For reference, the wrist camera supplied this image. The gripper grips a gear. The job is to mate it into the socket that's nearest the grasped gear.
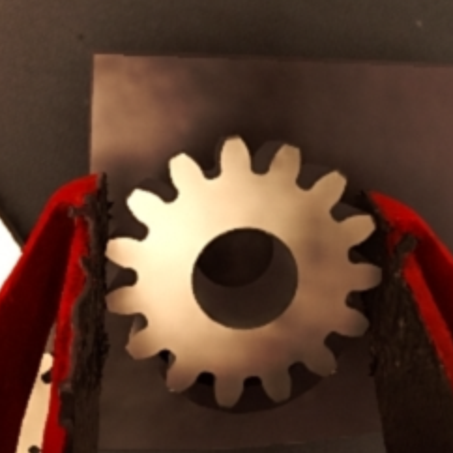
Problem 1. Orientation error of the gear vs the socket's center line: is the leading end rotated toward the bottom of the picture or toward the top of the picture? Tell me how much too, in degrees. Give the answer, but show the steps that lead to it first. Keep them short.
Leading end at [233, 248]
20 mm back along its center line: [242, 271]
If it were straight, that would be at [256, 268]
The difference has a component of 2.7 px toward the bottom of the picture
At about 6.23 px/mm, that's 2.7 / 6.23 = 0.4 mm
Its tail end leans asin(0.4 / 20) = 1° that way, so its leading end points toward the top of the picture
Answer: 1° up
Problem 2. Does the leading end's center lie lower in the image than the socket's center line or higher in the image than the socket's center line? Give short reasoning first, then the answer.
Leading end at [233, 248], socket at [251, 318]
Gap along the axis ≈ 13.9 mm
Pushed straight in, it lands at [222, 238]
Its miss has a component of 81.5 px toward the top of the picture
Scale that way ≈ 4.51 px/mm
Offset = 81.5 / 4.51 = 18.1 mm
Answer: higher
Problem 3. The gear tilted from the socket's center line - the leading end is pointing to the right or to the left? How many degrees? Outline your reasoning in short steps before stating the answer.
Leading end at [233, 248]
20 mm back along its center line: [242, 271]
If it were straight, that would be at [256, 268]
The difference has a component of 14.0 px to the left
At about 6.33 px/mm, that's 14.0 / 6.33 = 2.2 mm
Its tail end leans asin(2.2 / 20) = 6° that way, so its leading end points to the right
Answer: 6° right
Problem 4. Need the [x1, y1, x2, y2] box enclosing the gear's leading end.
[122, 137, 343, 352]
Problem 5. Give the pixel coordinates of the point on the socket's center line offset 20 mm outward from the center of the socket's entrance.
[273, 346]
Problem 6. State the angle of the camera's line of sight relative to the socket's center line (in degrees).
20
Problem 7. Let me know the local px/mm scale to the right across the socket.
4.5
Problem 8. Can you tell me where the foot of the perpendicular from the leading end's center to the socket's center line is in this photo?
[265, 337]
